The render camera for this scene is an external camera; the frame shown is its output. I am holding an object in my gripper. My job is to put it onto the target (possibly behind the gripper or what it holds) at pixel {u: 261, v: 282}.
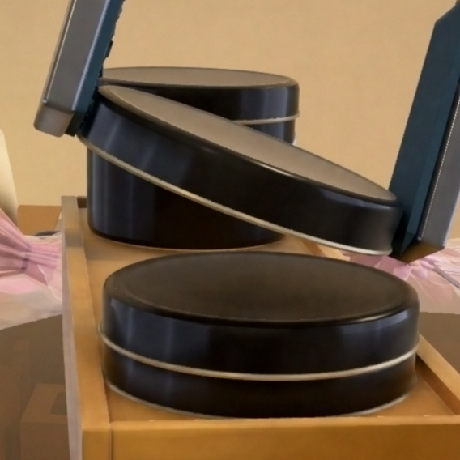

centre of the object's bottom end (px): (235, 191)
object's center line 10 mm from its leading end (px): (252, 144)
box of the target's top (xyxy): [102, 249, 418, 323]
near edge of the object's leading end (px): (234, 217)
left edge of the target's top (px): (103, 276)
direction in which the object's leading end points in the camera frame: [-0.35, 0.90, 0.26]

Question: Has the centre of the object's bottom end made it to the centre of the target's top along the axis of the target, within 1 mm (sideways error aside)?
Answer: no

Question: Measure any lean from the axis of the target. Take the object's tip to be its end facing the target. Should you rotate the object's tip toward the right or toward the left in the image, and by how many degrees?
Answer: Toward the right, 18°

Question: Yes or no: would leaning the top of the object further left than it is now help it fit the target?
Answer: yes

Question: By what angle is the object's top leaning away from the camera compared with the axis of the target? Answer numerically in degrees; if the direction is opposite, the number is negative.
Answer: 2

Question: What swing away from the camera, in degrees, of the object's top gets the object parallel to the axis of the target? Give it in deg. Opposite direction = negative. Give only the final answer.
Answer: -2
